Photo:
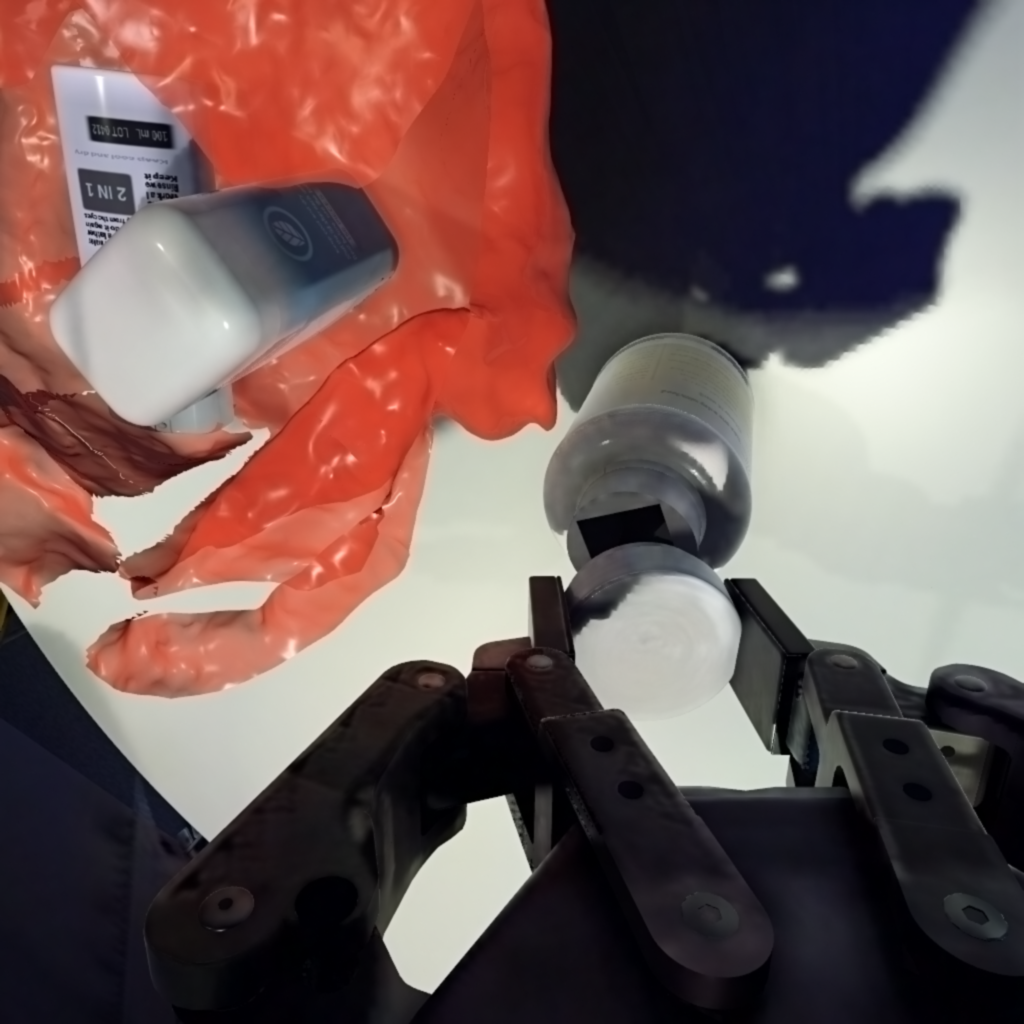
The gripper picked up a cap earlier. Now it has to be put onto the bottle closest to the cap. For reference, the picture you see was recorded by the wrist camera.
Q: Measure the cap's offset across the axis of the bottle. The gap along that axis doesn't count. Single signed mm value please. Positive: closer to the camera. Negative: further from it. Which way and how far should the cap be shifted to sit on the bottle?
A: 7.6
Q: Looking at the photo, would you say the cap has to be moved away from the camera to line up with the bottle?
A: No
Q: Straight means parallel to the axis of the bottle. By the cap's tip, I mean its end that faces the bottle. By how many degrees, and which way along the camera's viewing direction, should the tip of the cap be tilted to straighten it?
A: 7° toward the camera
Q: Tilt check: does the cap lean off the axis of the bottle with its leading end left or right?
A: left
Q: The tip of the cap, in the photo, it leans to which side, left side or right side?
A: left
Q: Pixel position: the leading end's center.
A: [639, 610]
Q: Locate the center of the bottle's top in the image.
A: [630, 549]
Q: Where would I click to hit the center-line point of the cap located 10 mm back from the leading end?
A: [646, 635]
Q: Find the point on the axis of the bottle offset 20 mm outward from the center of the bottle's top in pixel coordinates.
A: [616, 597]
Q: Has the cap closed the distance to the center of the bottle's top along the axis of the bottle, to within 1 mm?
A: no
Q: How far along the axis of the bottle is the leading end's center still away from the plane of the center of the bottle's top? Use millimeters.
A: 12.4 mm
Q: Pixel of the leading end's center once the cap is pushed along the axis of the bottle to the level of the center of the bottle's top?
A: [646, 580]
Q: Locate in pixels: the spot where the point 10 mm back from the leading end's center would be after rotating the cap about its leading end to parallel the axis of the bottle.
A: [633, 637]
